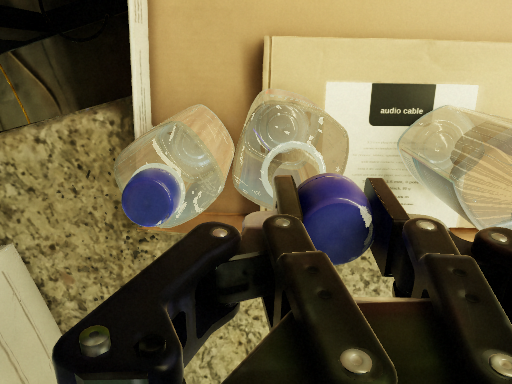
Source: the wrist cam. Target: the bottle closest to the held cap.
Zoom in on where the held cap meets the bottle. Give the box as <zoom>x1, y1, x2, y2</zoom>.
<zoom>220, 130, 370, 280</zoom>
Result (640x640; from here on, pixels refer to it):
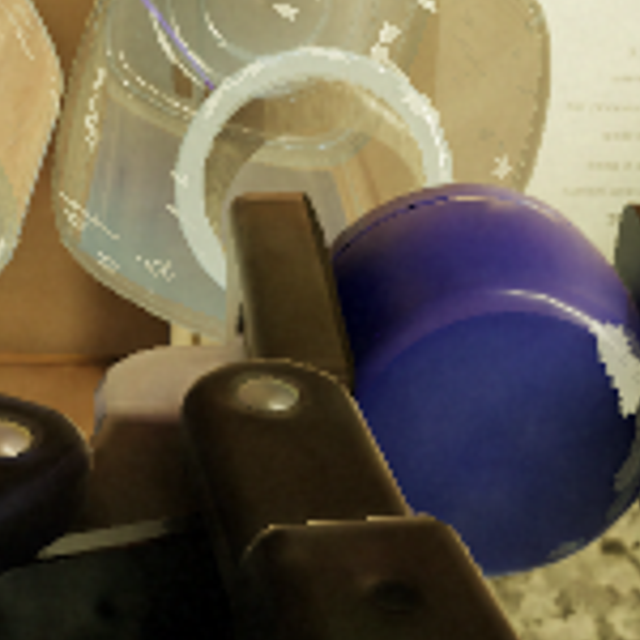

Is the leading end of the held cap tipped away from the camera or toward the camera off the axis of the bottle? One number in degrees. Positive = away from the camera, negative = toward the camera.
-9

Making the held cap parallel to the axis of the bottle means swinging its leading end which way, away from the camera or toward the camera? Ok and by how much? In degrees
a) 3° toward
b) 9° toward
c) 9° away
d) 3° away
c

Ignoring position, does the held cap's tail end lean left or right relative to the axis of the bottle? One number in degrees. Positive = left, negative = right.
0

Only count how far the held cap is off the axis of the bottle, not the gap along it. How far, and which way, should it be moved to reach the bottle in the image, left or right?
8.9 mm left

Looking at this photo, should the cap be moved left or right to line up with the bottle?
It should be moved left.

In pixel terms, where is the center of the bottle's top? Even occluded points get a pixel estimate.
(323, 228)

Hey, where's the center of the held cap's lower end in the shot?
(451, 325)

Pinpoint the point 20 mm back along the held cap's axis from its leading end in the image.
(495, 435)

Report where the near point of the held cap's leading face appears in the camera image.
(405, 187)

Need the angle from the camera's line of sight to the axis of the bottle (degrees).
16°

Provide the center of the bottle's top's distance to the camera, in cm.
20.4 cm

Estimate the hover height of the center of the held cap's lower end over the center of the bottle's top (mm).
34.0 mm

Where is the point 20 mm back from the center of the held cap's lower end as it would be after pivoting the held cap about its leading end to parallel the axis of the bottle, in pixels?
(484, 404)

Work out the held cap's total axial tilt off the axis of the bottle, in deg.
9°
